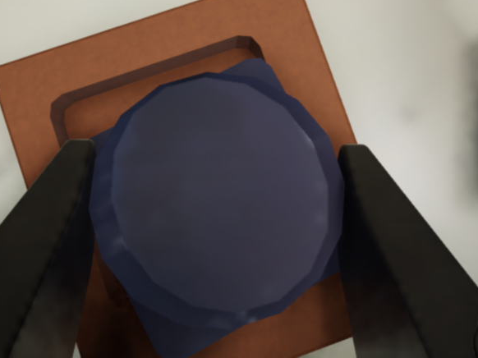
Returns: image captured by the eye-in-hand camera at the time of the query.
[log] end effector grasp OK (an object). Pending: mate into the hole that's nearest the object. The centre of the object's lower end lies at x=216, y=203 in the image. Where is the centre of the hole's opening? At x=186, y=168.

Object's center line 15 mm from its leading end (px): x=218, y=198
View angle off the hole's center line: 3 deg
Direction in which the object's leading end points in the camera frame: [-0.07, 0.18, 0.98]

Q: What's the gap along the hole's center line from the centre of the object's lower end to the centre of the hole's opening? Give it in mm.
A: Unclear when looking along the axis: roughly 0 to 13 mm. A side view would help.
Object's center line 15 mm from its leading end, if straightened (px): x=215, y=206
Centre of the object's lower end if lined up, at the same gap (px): x=184, y=167
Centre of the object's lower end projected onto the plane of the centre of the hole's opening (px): x=216, y=202

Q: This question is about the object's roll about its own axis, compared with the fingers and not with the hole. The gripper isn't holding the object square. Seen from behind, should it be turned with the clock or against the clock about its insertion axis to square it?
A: It should be turned with the clock.

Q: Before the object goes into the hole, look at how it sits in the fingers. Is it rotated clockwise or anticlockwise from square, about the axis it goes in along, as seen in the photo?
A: It's rotated anticlockwise from square.

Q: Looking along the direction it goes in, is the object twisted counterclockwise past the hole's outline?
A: Yes.

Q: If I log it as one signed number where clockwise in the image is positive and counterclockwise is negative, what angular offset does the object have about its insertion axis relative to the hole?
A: -9°

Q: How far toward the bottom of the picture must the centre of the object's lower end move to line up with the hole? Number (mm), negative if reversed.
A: -6.6

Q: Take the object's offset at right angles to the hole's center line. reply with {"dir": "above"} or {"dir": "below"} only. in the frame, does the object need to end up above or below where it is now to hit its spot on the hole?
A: {"dir": "above"}

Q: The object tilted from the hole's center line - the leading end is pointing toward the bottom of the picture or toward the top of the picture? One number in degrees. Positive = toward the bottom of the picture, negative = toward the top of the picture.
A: 5

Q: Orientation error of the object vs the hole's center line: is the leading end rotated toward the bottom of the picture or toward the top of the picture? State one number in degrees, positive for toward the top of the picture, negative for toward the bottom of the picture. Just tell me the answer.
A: -5
